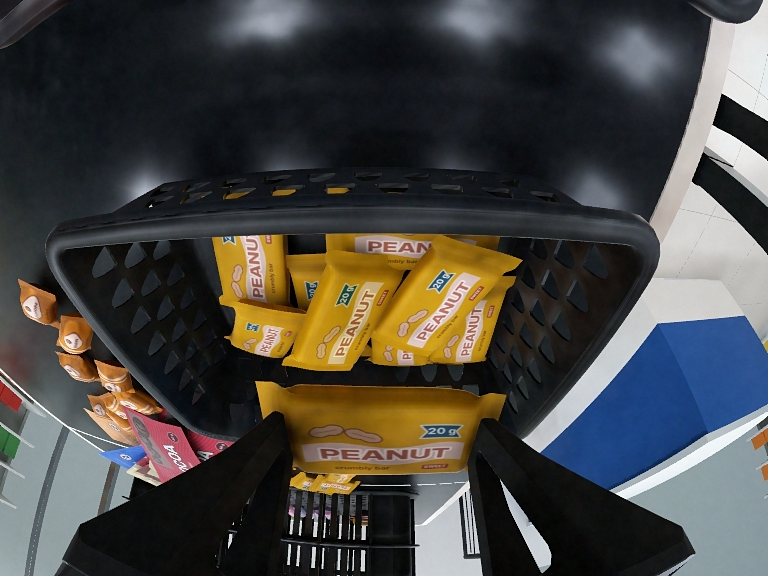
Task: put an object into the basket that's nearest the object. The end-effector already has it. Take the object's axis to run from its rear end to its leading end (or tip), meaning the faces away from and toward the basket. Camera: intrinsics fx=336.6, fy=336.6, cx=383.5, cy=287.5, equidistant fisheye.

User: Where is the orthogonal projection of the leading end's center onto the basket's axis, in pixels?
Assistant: [331, 431]
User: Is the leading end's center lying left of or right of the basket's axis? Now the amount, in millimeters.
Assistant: right, 17 mm
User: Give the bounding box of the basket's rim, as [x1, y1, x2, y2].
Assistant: [46, 247, 656, 443]
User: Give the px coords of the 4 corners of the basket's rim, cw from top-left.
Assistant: [46, 251], [656, 247], [512, 443], [199, 434]
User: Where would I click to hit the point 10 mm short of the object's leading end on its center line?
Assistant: [381, 444]
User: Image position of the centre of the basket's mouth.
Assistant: [334, 392]
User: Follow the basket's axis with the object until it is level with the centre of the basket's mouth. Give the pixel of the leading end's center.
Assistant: [382, 379]
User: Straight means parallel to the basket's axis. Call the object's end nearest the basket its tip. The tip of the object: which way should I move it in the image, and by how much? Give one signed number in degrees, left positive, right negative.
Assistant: 2°
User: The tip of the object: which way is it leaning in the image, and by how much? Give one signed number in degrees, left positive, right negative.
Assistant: -2°
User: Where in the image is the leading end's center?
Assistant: [381, 421]
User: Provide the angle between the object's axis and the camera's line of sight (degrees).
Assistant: 47°
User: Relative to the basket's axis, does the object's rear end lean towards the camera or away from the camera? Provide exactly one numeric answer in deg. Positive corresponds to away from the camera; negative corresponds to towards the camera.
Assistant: -20
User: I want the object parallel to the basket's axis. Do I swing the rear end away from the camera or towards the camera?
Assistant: away
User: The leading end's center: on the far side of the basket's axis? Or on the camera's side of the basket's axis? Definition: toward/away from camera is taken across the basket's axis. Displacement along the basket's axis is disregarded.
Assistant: camera's side
